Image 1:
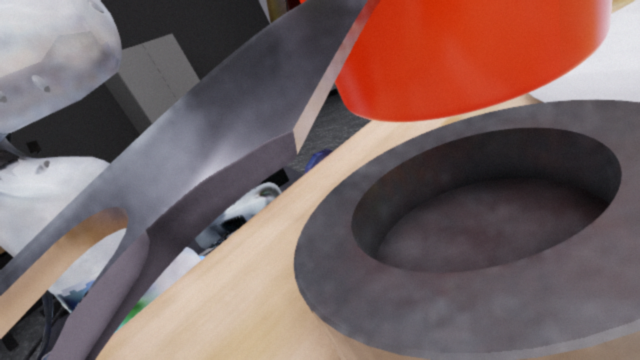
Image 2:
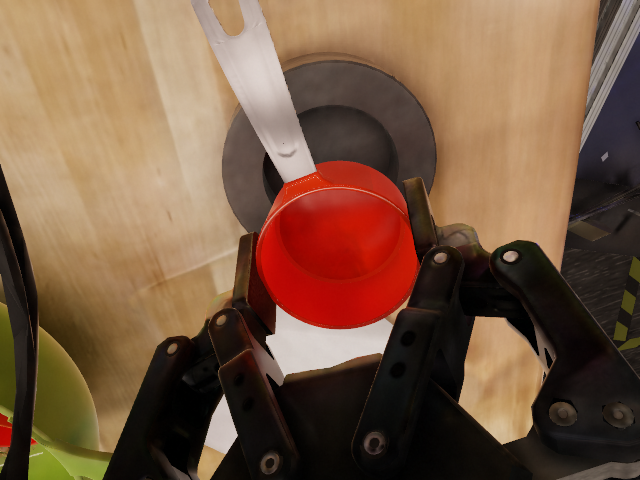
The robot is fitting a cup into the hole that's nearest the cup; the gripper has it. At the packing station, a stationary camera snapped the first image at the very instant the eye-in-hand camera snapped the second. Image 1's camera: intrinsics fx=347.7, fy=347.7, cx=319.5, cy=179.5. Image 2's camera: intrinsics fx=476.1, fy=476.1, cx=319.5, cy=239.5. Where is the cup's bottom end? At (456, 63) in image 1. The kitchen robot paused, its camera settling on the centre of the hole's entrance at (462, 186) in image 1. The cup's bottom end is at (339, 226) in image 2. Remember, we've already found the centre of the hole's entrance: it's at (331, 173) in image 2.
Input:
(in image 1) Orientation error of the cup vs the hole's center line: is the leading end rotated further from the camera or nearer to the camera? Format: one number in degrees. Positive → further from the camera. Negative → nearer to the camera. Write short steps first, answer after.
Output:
If it were straight, the cup would be seen about 78° from end-on
It's seen about 70° from end-on
Its tail end leans 78 - 70 = 8° nearer to the camera, so its leading end points further from the camera
Answer: +8
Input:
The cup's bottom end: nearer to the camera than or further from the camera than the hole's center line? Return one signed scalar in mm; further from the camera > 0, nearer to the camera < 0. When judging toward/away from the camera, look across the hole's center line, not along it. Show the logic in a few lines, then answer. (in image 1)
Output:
Image 1: leading end at (456, 63), hole at (462, 186)
Image 2: leading end at (339, 226), hole at (331, 173)
Let g be the gap along the axis, d the offset away from image 1's camera, and s the offset to the right in image 1
s ≈ 7.7 mm
In image 1 it looks 29.9 mm out along the axis: 0.87 g + 0.49 d - 0.02 s = 29.9
In image 2 it looks 22.4 mm out along the axis: 0.4 g + 0.85 d + 0.34 s = 22.4
Solving: g = 29.2 mm, d = 9.5 mm
Answer: +9.5
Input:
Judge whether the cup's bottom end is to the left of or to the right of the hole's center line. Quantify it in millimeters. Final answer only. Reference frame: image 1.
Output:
right, 7.7 mm
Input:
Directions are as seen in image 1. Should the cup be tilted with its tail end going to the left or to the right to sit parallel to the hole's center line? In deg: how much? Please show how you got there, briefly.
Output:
Leading end at (456, 63)
10 mm back along its center line: (448, 23)
If it were straight, that would be at (444, 24)
The difference has a component of 4.0 px to the right
At about 4.63 px/mm, that's 4.0 / 4.63 = 0.9 mm
Its tail end leans asin(0.9 / 10) = 5° that way, so its leading end points to the left
Answer: left, 5°
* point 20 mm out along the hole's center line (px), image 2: (337, 191)
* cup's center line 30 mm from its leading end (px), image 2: (338, 260)
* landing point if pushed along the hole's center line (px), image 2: (331, 197)
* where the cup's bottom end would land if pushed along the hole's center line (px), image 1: (486, 161)
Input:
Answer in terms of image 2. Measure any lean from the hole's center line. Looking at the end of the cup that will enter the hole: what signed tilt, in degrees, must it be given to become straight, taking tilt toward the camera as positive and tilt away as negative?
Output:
5°
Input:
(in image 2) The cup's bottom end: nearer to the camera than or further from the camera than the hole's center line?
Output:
further
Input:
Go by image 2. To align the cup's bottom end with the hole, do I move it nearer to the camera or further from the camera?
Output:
nearer
